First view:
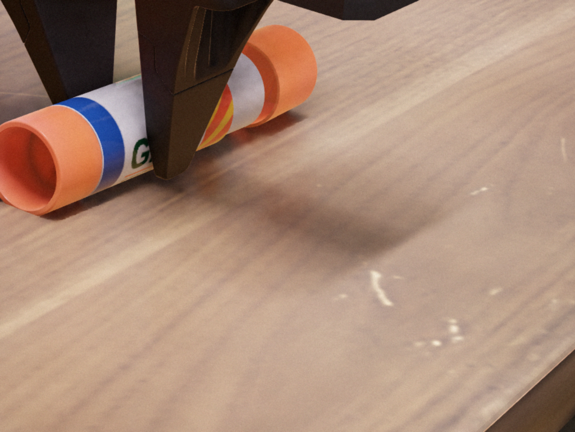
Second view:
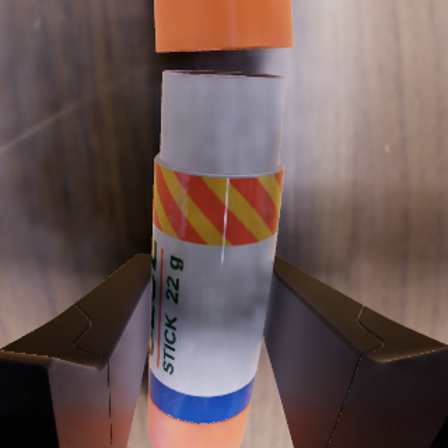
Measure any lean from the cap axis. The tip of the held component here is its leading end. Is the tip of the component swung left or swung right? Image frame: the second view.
It's swung right.
